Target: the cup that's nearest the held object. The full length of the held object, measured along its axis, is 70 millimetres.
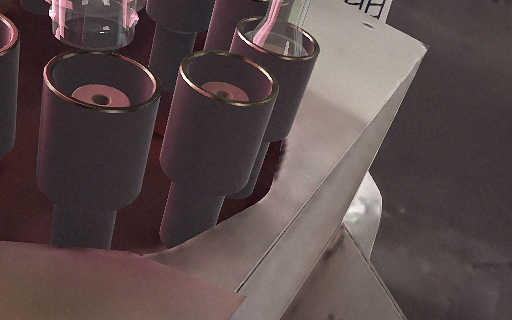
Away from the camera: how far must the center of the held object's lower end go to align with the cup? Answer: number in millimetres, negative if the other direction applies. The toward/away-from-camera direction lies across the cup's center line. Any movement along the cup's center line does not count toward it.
0.9

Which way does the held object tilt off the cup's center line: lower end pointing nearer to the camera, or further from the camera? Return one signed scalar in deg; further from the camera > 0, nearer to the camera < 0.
-1

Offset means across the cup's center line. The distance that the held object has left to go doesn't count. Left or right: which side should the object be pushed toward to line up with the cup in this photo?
right

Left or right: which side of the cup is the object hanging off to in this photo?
left

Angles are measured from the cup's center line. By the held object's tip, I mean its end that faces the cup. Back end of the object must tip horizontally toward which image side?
Right

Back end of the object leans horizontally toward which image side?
Left

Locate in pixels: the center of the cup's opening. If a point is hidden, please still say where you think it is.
x=104, y=77

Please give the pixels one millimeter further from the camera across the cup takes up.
1.5

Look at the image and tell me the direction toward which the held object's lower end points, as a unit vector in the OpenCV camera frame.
[-0.18, 0.79, 0.58]

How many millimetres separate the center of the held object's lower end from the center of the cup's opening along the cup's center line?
16.6 mm

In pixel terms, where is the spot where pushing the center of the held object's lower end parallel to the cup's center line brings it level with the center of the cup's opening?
x=88, y=76

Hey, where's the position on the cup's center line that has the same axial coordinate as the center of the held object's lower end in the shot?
x=111, y=33

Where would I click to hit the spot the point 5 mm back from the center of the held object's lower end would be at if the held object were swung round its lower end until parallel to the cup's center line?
x=95, y=17
